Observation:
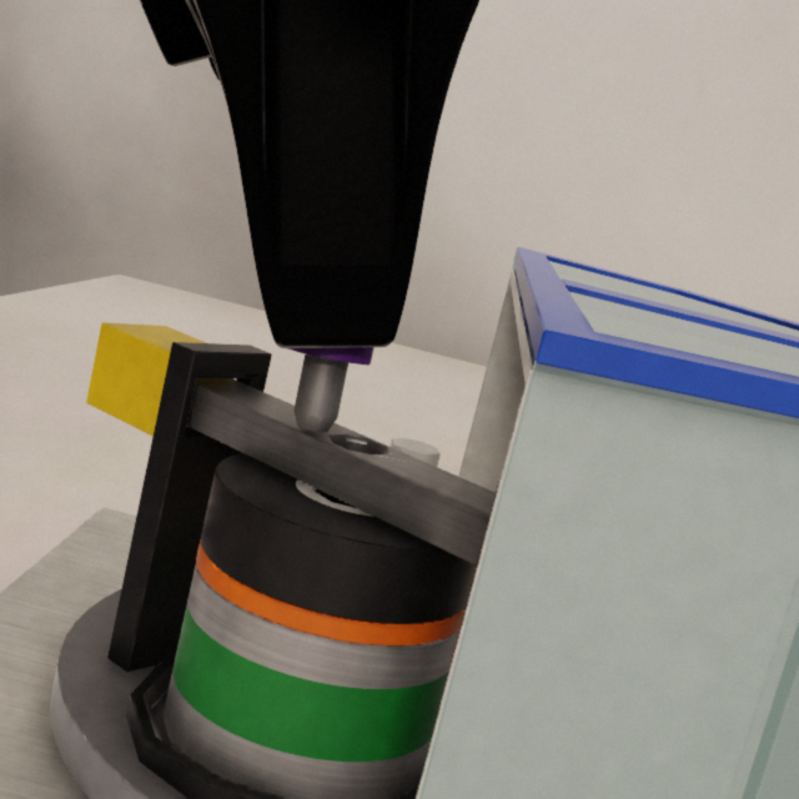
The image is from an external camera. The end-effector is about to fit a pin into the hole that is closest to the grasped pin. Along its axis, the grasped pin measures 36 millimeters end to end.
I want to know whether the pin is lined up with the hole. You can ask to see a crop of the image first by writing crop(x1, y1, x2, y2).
crop(220, 280, 500, 560)
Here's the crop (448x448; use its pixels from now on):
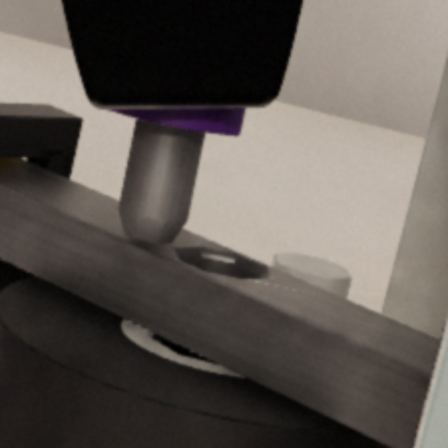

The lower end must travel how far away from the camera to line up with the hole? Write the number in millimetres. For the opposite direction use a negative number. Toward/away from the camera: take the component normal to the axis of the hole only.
+0.4

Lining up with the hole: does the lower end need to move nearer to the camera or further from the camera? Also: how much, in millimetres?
further, 0.4 mm

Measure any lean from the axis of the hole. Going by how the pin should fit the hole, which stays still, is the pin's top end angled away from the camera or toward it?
The top end is angled 5.0 degrees away from the camera.

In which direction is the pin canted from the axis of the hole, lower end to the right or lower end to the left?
right

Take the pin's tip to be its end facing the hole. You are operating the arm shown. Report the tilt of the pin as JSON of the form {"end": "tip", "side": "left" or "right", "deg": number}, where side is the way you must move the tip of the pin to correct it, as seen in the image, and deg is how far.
{"end": "tip", "side": "left", "deg": 1.8}

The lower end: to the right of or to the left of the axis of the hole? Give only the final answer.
left
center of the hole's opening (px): [221, 262]
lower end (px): [148, 239]
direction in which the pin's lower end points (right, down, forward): [-0.20, 0.97, 0.11]
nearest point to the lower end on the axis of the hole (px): [223, 255]
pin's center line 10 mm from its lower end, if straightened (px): [167, 156]
